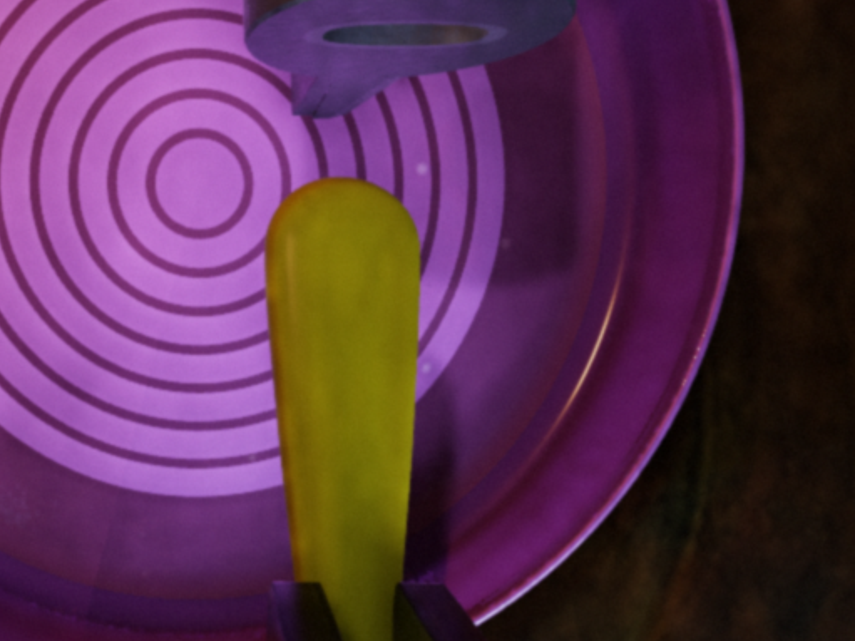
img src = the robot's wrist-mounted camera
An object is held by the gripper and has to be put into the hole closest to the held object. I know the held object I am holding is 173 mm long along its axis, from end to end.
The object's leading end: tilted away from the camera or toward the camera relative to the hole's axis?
Away
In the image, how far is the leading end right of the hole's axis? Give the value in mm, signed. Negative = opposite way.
-10
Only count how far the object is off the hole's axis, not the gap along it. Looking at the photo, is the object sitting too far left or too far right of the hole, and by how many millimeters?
Too far left, 10 mm
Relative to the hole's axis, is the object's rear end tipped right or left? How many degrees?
0°
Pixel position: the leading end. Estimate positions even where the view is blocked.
(340, 177)
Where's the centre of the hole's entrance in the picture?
(405, 35)
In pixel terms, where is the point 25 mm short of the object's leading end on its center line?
(342, 347)
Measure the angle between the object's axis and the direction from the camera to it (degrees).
73
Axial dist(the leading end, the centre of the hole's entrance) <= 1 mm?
No
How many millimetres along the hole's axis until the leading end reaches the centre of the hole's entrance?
19 mm
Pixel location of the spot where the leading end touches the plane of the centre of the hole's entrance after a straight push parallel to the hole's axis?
(338, 40)
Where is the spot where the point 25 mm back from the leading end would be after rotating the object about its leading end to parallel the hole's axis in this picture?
(344, 350)
